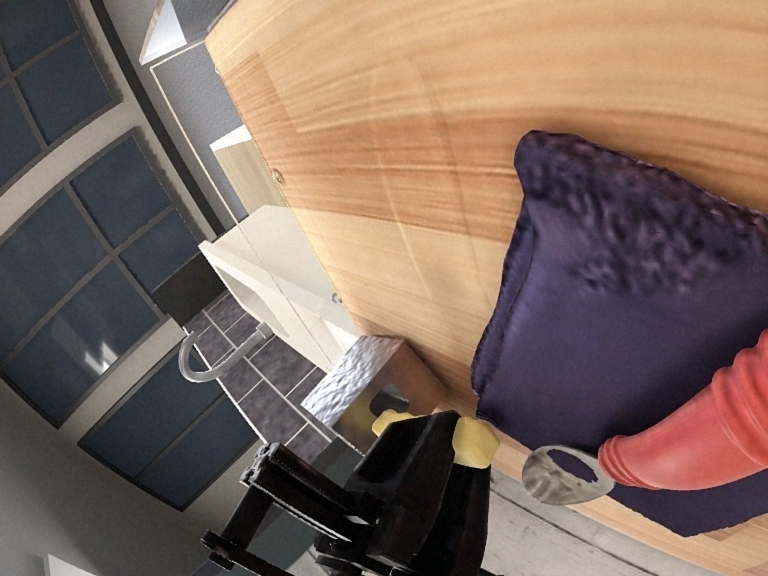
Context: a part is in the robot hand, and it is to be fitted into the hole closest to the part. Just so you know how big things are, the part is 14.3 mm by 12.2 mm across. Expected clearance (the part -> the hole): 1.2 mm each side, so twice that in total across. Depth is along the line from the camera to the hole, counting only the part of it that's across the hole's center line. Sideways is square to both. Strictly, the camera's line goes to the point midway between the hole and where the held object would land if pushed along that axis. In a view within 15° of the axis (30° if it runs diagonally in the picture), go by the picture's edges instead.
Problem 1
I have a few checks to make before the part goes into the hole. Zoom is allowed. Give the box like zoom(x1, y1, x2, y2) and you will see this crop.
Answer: zoom(300, 330, 480, 510)
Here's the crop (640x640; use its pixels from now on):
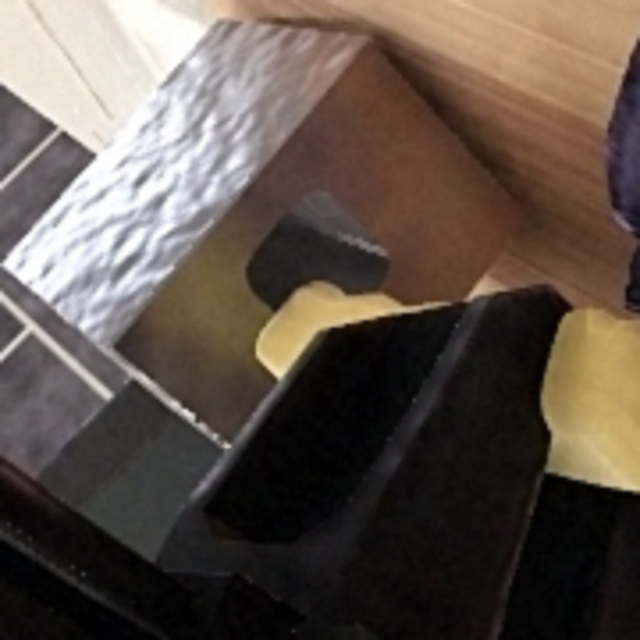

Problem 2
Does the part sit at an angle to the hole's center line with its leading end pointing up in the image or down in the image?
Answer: Down

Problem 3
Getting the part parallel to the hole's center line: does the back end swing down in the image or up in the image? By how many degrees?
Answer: 9° down

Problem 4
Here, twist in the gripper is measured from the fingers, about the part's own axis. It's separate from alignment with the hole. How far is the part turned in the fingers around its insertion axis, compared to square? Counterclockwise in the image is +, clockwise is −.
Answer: -4°

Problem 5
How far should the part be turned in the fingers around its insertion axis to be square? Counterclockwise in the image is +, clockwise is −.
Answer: 4°
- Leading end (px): (307, 347)
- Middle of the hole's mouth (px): (319, 269)
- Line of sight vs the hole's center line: 33°
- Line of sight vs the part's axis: 34°
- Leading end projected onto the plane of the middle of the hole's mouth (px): (293, 339)
